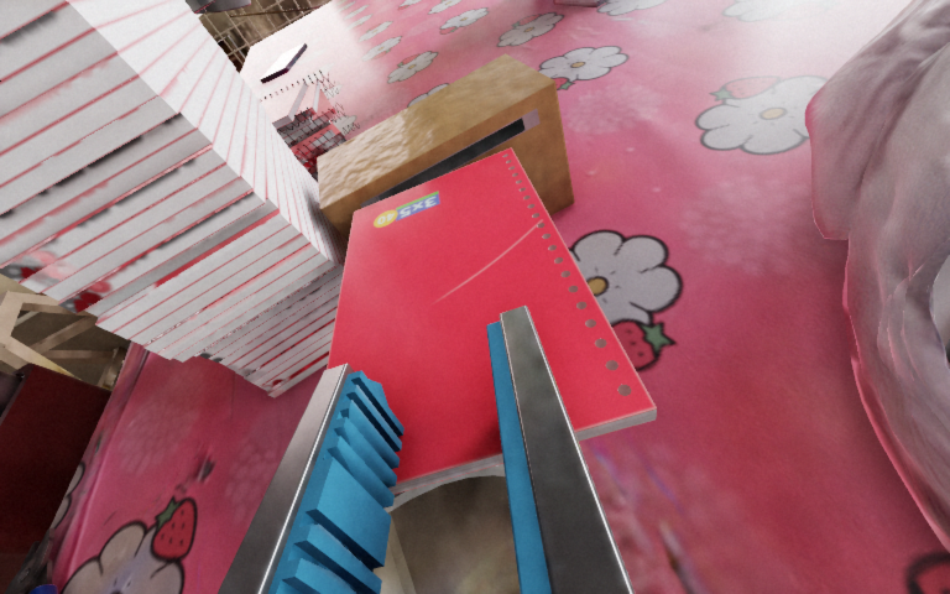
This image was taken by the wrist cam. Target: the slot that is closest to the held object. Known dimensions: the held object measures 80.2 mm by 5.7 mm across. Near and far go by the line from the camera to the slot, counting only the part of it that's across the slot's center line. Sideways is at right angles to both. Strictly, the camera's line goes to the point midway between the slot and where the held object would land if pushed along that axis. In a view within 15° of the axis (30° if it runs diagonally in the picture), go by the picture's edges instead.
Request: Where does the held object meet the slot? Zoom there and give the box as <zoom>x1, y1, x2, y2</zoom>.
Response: <zoom>220, 0, 750, 530</zoom>
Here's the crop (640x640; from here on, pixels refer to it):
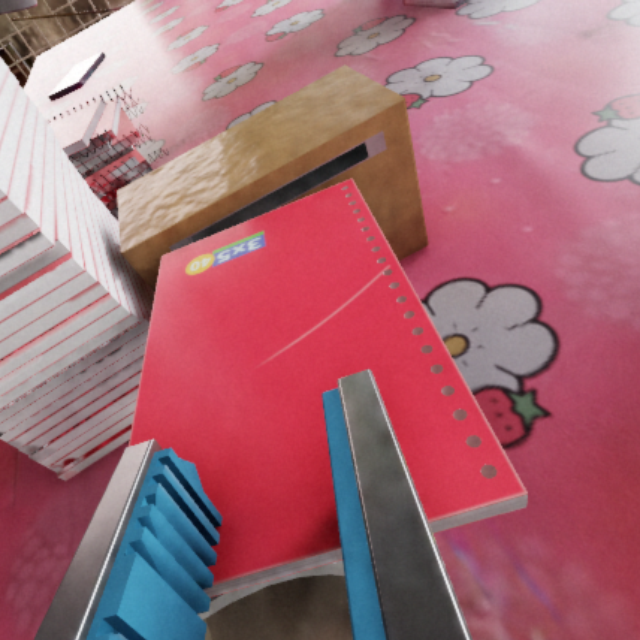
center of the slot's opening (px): x=278, y=197
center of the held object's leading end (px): x=256, y=224
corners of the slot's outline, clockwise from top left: x=187, y=238, x=365, y=142, x=368, y=157, x=195, y=250
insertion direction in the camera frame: [-0.32, -0.67, 0.67]
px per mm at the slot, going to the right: 2.5
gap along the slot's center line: 1.06 cm
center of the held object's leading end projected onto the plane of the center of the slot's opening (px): x=250, y=212
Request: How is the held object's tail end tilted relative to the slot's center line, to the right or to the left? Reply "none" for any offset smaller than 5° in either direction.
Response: left
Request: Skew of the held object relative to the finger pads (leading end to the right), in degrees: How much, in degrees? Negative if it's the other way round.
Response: -1
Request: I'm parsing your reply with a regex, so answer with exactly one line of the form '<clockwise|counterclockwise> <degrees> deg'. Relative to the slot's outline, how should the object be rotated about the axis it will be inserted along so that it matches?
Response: counterclockwise 2 deg
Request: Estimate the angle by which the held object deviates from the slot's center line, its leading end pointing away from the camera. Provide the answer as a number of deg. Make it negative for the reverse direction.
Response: 5
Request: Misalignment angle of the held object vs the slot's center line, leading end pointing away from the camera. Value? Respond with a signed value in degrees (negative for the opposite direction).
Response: 5
